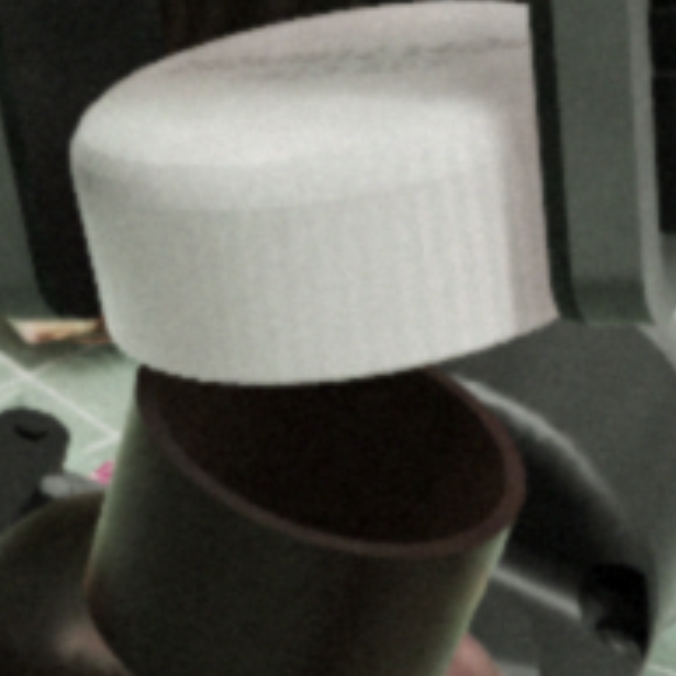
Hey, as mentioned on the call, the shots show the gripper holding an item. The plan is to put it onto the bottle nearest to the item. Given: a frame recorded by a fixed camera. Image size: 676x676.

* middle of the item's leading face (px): [367, 275]

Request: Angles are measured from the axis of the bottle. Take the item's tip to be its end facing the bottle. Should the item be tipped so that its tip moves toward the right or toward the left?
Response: Its tip should move toward the left.
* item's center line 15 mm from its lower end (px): [335, 85]
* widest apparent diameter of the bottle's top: 404 px
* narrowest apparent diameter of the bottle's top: 216 px
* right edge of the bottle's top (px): [526, 492]
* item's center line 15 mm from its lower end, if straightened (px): [425, 101]

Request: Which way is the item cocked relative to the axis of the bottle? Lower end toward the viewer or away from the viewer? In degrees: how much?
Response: toward, 5 deg

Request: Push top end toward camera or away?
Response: toward
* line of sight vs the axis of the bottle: 58 deg
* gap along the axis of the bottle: 15.8 mm
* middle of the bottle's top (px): [334, 426]
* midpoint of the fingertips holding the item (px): [347, 219]
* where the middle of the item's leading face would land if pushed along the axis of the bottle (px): [314, 436]
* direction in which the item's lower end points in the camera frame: [0.16, 0.85, 0.50]
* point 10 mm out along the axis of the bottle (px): [367, 328]
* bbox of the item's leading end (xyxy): [108, 184, 632, 387]

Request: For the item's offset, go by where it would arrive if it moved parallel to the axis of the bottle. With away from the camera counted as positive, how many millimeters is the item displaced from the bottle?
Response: -2.4 mm
